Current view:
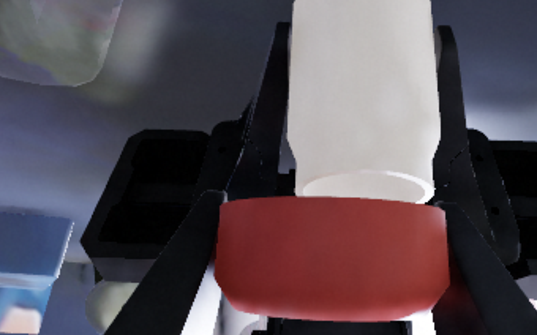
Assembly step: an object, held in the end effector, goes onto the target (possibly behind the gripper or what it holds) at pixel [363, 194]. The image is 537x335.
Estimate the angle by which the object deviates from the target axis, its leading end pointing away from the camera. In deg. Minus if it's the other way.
-9

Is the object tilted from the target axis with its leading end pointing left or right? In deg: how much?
0°

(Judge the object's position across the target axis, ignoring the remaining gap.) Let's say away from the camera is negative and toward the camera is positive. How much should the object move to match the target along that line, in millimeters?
-23 mm

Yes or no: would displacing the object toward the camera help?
No
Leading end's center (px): [330, 212]
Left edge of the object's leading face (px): [223, 209]
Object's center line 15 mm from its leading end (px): [329, 297]
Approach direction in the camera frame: [0.04, -0.88, 0.47]
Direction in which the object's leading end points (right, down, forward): [0.03, -0.94, 0.33]
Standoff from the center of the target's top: 11 mm
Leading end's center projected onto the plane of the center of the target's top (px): [331, 158]
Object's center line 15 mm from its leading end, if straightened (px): [328, 296]
